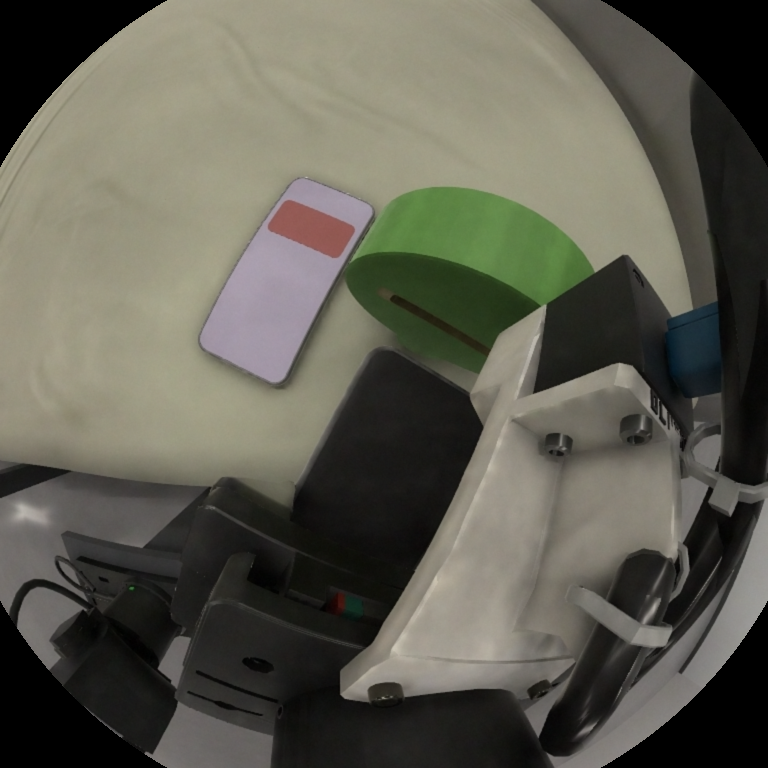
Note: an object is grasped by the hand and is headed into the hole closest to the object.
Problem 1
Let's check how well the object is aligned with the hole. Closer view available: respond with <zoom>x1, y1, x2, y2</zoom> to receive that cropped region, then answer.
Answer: <zoom>180, 220, 620, 660</zoom>
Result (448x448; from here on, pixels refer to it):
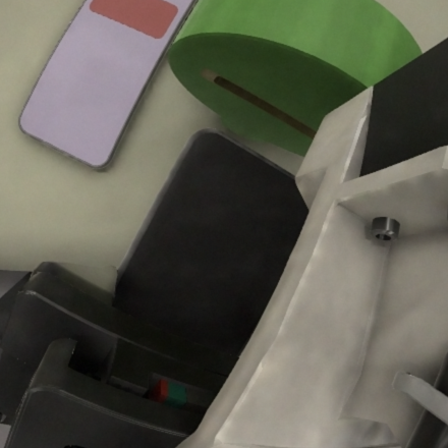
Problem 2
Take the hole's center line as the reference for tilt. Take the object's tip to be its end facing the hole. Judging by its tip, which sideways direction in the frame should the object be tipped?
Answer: Left
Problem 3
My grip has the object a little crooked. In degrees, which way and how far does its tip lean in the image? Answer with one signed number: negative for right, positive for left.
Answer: -2.2°
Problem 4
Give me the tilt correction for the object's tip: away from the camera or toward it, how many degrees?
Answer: Toward the camera, 3.0°
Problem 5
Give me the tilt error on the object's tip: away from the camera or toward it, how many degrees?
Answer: Away from the camera, 3.0°
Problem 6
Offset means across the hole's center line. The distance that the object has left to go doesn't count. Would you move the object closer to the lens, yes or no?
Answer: Yes
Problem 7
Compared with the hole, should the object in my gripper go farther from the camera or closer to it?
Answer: It should go closer to the camera.
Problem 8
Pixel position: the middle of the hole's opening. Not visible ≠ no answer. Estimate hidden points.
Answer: [284, 117]
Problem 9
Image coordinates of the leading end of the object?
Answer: [266, 159]
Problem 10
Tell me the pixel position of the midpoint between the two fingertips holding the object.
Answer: [185, 310]
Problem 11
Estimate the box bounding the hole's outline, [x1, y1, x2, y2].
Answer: [212, 74, 348, 153]
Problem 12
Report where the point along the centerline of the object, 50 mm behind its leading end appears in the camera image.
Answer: [218, 252]
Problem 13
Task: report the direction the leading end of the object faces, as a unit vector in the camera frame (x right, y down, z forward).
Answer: [0.47, -0.87, 0.12]
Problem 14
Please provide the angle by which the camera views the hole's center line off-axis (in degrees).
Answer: 71.3°
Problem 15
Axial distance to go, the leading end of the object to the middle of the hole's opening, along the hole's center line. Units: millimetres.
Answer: 21.9 mm
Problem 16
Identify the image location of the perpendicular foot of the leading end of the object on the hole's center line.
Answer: [266, 157]
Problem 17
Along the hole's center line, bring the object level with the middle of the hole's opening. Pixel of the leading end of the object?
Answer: [284, 120]
